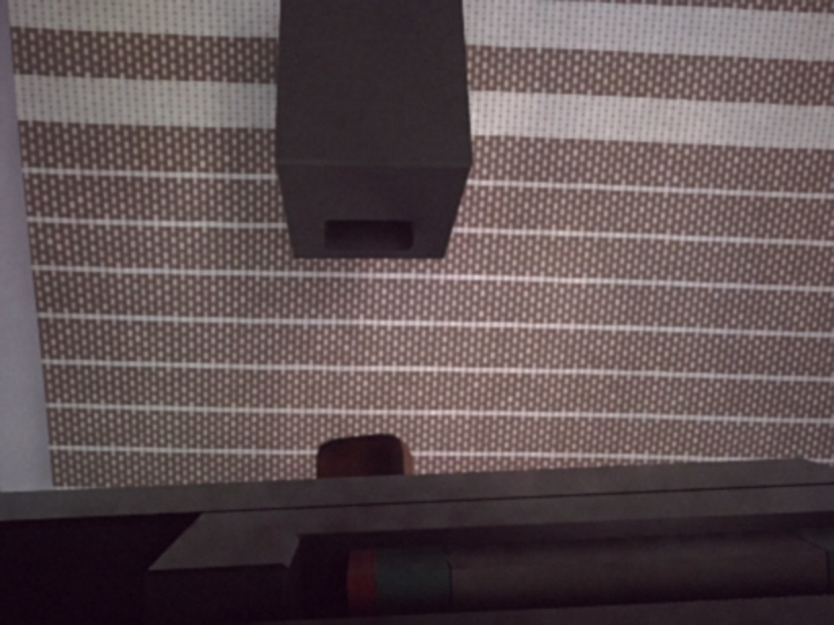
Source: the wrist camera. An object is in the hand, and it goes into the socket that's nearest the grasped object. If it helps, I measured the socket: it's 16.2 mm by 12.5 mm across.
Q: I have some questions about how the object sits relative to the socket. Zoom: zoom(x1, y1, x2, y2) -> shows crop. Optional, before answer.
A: zoom(180, 140, 540, 500)
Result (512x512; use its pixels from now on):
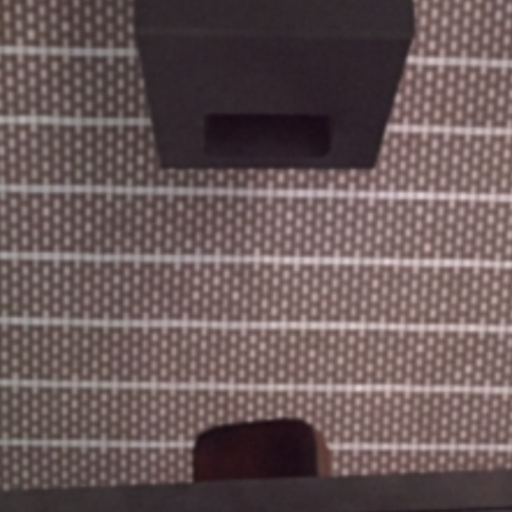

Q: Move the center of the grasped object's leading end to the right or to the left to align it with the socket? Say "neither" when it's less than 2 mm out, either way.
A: neither

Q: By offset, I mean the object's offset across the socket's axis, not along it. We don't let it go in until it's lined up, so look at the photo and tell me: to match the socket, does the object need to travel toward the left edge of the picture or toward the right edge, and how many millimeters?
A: Toward the right edge, 1.0 mm

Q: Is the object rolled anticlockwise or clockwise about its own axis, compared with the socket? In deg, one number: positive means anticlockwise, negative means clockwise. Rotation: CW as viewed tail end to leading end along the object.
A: 16

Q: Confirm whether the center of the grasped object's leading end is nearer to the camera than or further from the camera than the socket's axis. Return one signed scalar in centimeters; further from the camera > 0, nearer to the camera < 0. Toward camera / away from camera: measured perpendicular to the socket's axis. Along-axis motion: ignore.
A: 0.83

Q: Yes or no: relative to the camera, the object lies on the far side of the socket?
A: Yes

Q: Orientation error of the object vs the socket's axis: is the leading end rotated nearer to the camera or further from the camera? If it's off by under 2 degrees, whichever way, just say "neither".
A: neither

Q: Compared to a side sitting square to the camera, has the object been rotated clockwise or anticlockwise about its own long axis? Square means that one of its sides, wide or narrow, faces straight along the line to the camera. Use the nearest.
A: Anticlockwise

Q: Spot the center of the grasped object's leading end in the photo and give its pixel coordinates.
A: (261, 425)

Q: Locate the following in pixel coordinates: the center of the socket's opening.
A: (267, 136)

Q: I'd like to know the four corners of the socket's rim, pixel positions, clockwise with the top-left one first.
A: (199, 113), (337, 114), (328, 157), (203, 157)

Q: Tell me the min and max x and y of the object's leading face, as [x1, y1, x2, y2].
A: [192, 413, 327, 437]

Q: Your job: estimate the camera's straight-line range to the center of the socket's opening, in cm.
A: 12.9 cm

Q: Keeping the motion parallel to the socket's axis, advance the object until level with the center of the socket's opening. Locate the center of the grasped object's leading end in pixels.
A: (259, 163)
